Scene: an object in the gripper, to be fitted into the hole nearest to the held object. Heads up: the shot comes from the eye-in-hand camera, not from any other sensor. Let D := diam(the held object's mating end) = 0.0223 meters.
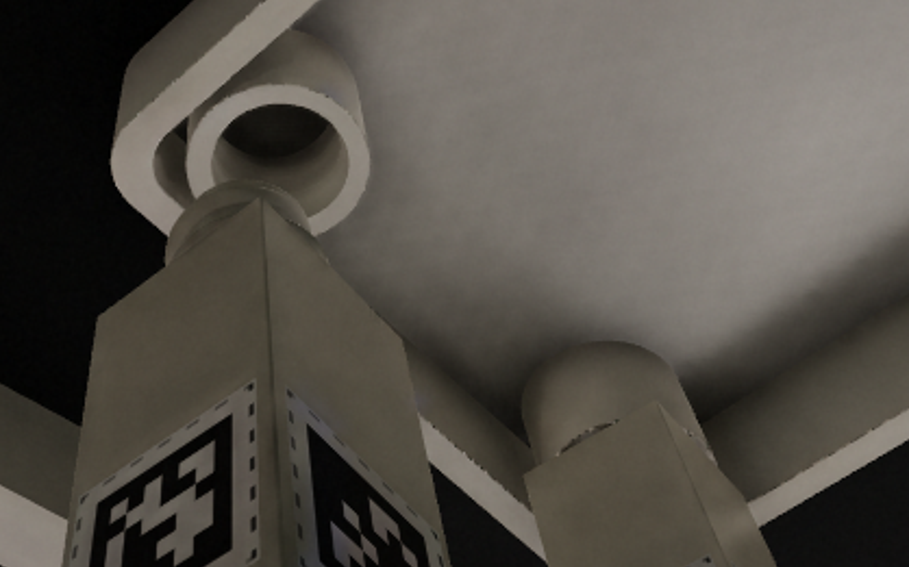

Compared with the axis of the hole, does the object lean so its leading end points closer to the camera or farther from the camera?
Farther
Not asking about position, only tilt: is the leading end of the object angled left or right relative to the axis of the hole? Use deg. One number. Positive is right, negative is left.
-0.6
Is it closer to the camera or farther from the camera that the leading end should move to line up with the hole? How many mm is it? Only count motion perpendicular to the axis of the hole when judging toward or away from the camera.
Farther, 6.4 mm
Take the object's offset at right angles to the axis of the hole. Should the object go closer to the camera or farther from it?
Farther
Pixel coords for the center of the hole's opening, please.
(279, 165)
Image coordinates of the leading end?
(245, 233)
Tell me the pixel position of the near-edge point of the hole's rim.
(277, 104)
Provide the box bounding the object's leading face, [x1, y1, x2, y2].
[180, 176, 310, 288]
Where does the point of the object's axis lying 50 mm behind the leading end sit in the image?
(252, 443)
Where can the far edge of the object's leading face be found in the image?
(247, 288)
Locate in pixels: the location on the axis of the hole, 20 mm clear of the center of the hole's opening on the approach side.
(283, 224)
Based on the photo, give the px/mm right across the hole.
5.6
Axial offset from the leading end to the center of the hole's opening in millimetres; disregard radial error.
32.7 mm
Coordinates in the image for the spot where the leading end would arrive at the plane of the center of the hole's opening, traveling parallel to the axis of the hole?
(243, 134)
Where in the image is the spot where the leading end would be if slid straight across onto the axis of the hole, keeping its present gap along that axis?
(286, 267)
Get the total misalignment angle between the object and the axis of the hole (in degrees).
1.8 degrees
